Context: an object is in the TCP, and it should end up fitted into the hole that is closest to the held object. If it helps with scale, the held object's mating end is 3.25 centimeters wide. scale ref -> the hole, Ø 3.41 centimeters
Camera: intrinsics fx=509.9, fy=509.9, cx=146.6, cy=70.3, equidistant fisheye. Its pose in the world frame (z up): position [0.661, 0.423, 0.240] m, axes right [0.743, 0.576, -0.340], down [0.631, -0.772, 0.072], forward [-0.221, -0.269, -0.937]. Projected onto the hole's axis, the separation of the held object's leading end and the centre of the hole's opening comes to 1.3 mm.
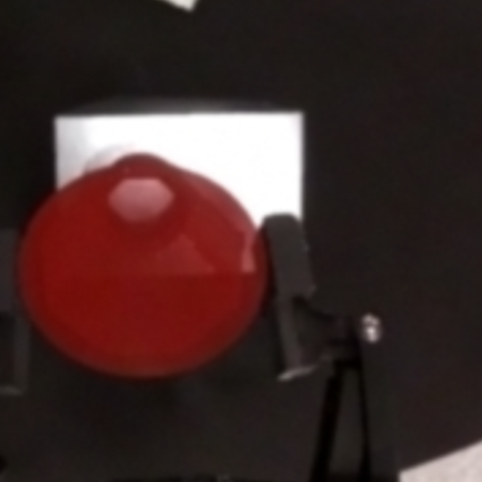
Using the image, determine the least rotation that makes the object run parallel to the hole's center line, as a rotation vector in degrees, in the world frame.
[-4, -3, 2]

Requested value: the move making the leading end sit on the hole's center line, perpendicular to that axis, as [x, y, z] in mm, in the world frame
[-2.0, -1.7, 1.1]

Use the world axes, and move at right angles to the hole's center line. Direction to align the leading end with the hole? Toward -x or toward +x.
-x

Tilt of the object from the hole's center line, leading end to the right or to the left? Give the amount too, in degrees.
0 degrees

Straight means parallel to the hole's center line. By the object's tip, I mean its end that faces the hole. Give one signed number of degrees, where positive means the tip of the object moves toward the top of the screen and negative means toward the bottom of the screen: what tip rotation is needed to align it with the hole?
-6

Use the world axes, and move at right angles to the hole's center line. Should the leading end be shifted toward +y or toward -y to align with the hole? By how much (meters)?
0.002 m -y
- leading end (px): (141, 192)
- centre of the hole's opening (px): (132, 192)
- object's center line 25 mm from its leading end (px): (141, 220)
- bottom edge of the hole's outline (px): (132, 242)
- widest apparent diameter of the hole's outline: 107 px
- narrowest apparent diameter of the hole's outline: 103 px
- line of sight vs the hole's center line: 12 degrees
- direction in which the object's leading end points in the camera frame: [-0.02, -0.07, 1.00]
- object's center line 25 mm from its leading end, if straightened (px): (142, 212)
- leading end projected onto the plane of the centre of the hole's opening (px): (141, 191)
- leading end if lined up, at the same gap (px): (132, 192)
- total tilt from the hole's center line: 6 degrees
